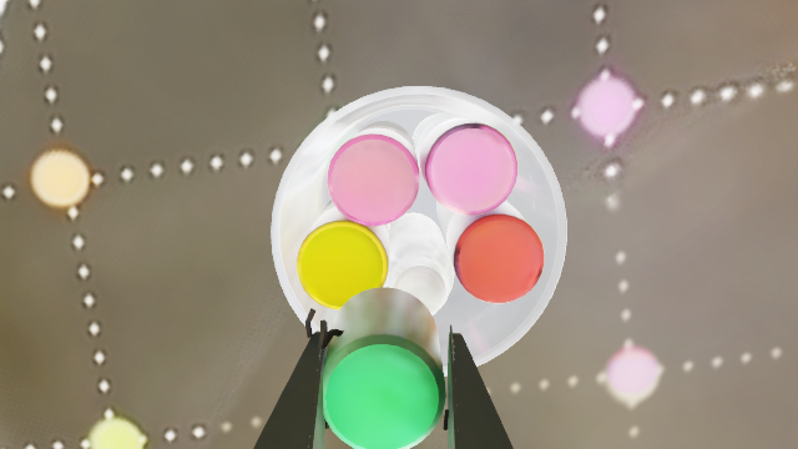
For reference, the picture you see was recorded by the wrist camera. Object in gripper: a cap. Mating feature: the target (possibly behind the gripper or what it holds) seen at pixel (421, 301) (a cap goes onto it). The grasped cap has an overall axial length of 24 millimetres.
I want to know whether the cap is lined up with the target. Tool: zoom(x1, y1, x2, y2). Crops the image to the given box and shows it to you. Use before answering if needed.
zoom(270, 220, 480, 430)
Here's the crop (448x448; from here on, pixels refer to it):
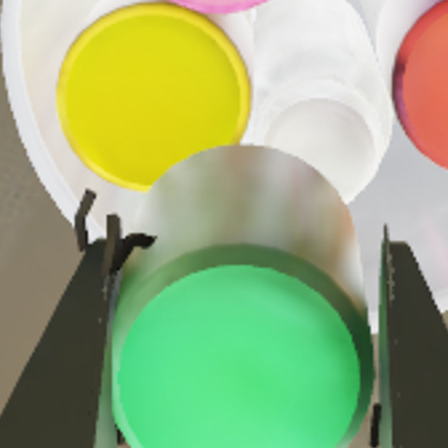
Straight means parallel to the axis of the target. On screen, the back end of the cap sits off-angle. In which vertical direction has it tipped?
Down
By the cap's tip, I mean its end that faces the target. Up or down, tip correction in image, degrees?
Down 3°
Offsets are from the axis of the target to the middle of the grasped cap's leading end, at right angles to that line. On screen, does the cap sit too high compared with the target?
Yes
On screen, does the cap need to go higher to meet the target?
No
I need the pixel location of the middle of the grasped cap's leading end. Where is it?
(242, 254)
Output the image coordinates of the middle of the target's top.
(322, 173)
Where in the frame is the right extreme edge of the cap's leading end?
(358, 254)
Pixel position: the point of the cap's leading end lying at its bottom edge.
(243, 363)
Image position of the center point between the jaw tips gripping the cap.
(240, 249)
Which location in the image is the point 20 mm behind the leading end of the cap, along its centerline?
(239, 358)
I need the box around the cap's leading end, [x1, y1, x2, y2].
[128, 144, 357, 361]
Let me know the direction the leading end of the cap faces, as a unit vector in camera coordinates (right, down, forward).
[-0.01, -0.20, 0.98]
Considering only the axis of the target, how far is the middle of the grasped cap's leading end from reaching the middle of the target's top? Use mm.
Can't tell exactly when looking along the axis: about 27 to 46 mm. A side view would settle it.
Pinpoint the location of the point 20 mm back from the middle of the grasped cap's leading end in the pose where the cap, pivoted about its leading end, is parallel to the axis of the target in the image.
(240, 341)
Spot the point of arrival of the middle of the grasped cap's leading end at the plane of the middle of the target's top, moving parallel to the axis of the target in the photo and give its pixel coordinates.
(245, 151)
